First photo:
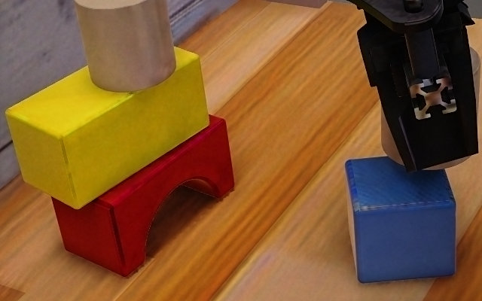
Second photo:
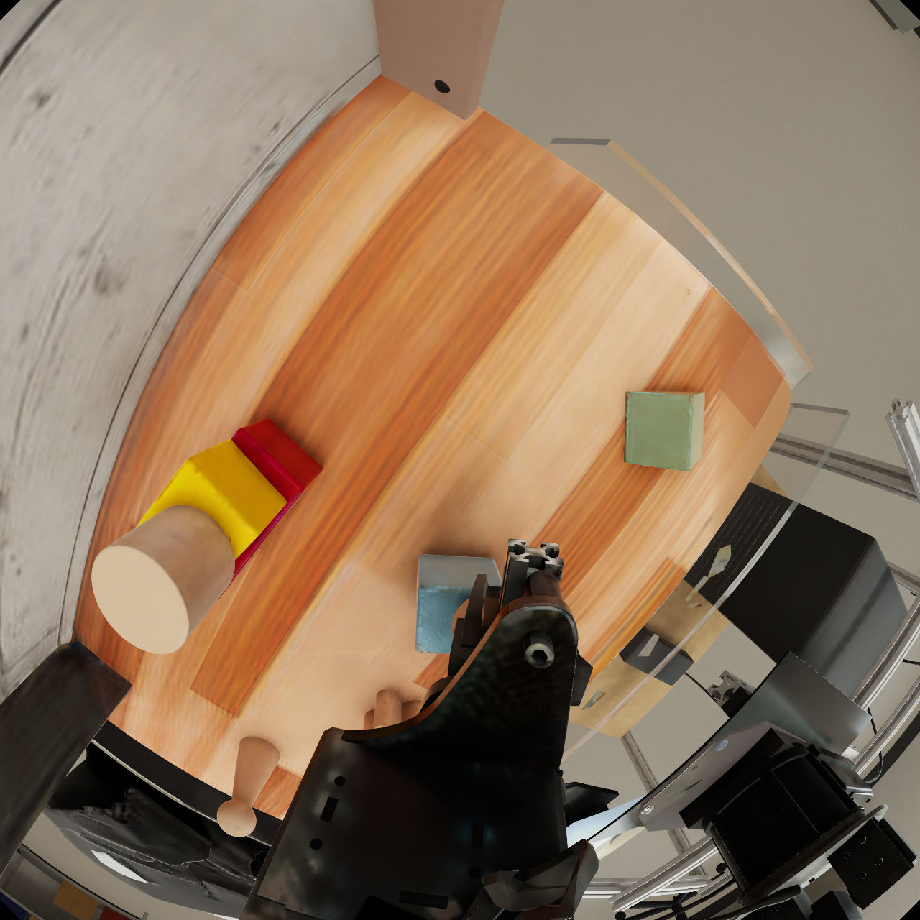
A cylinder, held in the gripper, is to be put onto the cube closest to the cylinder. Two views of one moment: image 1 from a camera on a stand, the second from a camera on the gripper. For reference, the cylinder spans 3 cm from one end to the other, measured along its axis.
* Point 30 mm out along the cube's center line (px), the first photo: [395, 95]
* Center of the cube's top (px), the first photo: [398, 178]
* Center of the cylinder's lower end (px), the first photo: [428, 143]
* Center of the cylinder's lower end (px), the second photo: [494, 624]
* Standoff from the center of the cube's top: 8.0 mm
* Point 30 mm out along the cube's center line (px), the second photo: [468, 679]
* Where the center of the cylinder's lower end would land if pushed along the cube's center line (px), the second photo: [491, 611]
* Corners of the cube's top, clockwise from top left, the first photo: [344, 157], [439, 148], [456, 201], [354, 211]
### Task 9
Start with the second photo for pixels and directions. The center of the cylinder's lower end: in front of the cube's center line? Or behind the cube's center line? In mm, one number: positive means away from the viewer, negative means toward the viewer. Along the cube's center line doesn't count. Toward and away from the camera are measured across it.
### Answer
-2.7
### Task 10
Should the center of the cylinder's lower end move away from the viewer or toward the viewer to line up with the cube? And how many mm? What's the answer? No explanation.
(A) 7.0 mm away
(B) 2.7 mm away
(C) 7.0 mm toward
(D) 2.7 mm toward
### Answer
B
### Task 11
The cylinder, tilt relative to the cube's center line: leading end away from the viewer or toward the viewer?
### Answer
Toward
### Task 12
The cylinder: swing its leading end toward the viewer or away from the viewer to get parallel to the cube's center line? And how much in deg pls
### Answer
Away, 2 degrees
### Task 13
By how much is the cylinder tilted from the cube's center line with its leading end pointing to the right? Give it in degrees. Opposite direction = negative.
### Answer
-1
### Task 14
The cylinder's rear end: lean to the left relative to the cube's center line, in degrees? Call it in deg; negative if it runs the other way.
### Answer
-1
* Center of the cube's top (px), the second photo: [460, 624]
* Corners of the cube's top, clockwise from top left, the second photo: [418, 588], [507, 590], [497, 656], [415, 655]
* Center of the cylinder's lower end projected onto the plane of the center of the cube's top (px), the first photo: [428, 165]
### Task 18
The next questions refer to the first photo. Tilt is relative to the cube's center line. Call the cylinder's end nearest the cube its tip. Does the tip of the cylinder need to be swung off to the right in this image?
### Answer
Yes.
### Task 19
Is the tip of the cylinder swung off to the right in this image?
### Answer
No.
